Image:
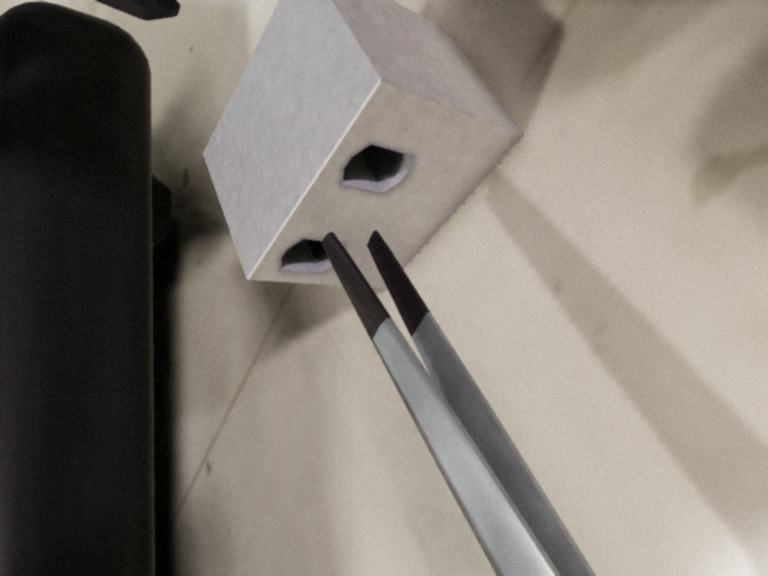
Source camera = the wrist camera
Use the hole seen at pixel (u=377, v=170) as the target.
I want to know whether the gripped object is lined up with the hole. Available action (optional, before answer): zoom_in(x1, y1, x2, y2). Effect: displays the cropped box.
zoom_in(100, 90, 510, 500)
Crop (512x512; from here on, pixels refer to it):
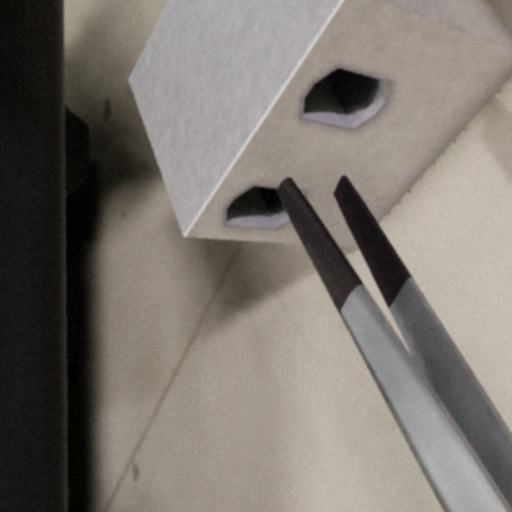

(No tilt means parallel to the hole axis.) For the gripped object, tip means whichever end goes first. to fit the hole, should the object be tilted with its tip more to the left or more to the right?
right

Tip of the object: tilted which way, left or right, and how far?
4° to the left

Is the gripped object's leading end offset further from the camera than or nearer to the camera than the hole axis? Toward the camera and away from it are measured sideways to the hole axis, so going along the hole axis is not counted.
Further

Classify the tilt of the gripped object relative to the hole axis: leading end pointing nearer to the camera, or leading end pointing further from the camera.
Further

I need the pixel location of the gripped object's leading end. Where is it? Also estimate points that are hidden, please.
(312, 185)

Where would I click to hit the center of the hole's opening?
(346, 100)

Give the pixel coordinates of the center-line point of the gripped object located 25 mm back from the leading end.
(365, 276)

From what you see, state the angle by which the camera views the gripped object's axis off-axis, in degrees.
52

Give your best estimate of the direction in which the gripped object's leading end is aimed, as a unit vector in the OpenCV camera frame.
[-0.43, -0.73, 0.53]

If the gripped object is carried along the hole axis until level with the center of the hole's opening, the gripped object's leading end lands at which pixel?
(291, 142)

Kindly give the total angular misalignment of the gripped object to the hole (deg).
5
